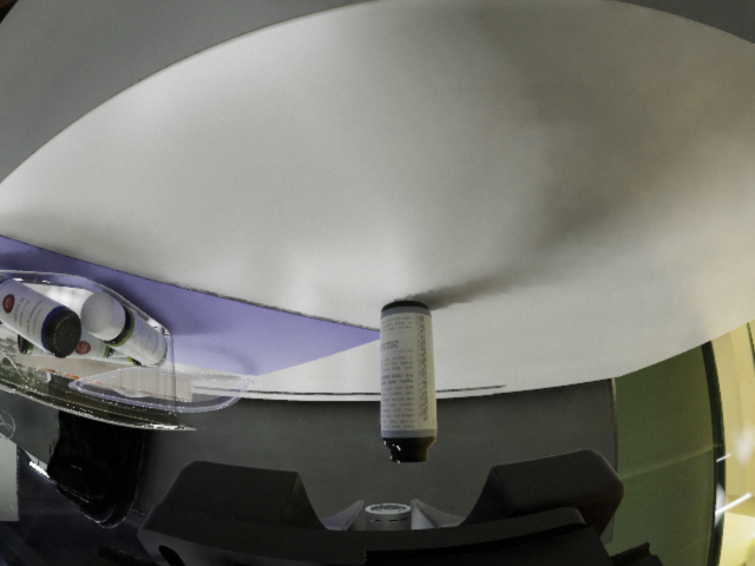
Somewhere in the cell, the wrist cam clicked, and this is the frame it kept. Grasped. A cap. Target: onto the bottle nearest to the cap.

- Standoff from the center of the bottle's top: 0.024 m
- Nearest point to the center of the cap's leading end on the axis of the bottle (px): x=409, y=512
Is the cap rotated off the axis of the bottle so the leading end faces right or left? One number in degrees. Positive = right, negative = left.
0
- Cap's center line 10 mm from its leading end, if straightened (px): x=388, y=528
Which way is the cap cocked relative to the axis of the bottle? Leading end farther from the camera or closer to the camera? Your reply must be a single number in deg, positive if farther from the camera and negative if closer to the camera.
0
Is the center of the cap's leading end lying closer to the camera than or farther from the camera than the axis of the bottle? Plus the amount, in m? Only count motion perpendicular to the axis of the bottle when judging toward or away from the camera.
Hard to tell from this view: probably between 0.001 m closer and 0.019 m farther. I'd look again from closer, or from another side.
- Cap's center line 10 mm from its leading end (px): x=388, y=528
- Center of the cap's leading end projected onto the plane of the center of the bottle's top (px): x=387, y=459
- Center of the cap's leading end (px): x=388, y=508
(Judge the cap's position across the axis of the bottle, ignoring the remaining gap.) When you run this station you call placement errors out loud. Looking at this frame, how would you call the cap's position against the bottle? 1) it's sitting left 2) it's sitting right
1
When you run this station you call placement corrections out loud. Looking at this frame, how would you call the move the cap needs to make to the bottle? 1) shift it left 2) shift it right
2
